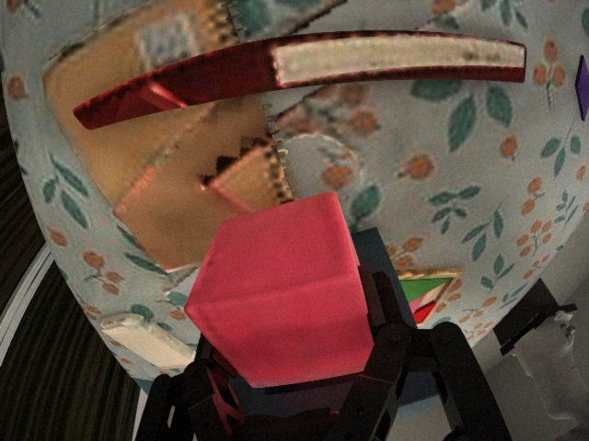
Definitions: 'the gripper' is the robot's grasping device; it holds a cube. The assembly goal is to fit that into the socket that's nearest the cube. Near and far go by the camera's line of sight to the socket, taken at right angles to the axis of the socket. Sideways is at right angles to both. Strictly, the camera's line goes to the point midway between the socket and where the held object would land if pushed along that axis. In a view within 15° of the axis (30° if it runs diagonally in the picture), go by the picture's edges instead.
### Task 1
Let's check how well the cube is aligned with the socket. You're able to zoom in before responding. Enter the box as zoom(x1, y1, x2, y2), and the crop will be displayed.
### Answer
zoom(190, 161, 470, 441)
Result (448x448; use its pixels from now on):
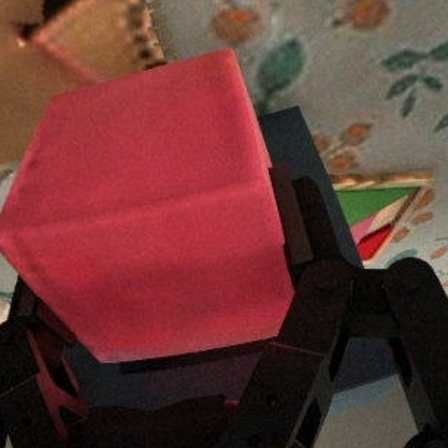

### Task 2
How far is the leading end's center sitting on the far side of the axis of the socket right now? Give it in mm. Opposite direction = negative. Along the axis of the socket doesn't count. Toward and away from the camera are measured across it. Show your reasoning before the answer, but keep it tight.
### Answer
Leading end at [199, 269], socket at [197, 286]
Gap along the axis ≈ 30.5 mm
Pushed straight in, it lands at [215, 301]
Its miss has a component of 21.1 px to the near side
Scale that way ≈ 1.98 px/mm
Offset = 21.1 / 1.98 = 10.7 mm
Answer: -10.7

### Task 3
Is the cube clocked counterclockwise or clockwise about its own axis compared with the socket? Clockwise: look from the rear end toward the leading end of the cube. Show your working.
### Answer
Across its leading end, its midline runs from [110, 285] to [294, 246]
Matched to the socket, that would run from [110, 288] to [293, 244]
So it's rolled about 2° clockwise
Answer: Clockwise

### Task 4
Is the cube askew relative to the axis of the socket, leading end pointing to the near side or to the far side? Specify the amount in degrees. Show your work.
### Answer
If it were straight, the cube would be seen about 31° from end-on
It's seen about 40° from end-on
Its rear end leans 40 - 31 = 9° to the far side, so its leading end points to the near side
Answer: 9 degrees to the near side

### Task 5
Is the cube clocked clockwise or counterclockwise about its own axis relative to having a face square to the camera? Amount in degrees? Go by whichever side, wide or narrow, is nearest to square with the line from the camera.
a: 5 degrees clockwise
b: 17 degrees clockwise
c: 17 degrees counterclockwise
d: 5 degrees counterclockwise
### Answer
b

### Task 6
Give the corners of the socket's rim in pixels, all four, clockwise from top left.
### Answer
[118, 237], [263, 203], [298, 342], [120, 375]

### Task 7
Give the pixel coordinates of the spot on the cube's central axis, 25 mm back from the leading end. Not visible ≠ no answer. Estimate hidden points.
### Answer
[179, 226]

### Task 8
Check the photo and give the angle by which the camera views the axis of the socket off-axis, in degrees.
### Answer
29

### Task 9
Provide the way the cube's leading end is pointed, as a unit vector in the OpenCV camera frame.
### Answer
[0.31, 0.83, 0.47]
